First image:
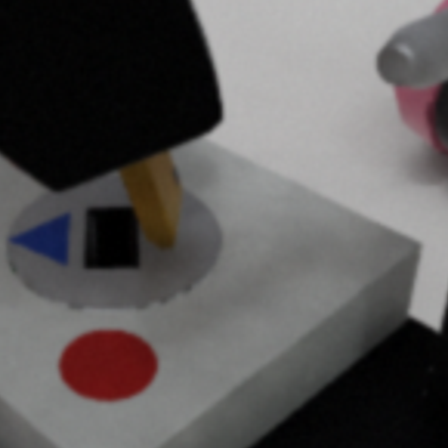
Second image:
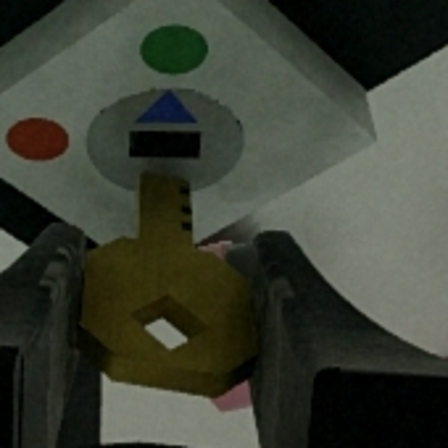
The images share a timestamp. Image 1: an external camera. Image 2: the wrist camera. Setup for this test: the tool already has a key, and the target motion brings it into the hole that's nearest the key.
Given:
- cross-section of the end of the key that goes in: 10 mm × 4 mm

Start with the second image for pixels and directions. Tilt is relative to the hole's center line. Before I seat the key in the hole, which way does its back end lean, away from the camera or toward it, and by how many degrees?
Toward the camera, by 16 degrees.

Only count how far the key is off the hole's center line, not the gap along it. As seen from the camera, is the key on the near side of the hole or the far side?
far

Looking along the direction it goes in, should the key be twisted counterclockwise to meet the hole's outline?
Yes.

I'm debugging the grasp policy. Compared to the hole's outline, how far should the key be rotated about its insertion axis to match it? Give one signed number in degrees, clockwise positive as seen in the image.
-9°

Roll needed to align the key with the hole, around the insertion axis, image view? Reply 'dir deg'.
ccw 9
